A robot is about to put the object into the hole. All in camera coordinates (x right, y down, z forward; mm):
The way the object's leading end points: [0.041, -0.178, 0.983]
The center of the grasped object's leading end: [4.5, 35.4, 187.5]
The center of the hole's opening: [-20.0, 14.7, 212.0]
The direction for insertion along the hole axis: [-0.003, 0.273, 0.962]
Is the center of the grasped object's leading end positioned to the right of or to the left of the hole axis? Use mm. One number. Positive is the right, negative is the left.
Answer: 24
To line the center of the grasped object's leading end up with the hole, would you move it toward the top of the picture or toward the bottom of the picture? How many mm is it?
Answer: up, 27 mm
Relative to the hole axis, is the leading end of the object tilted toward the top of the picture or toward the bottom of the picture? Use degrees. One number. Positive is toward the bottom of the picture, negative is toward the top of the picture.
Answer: -26
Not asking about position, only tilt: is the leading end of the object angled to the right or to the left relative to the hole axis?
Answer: right
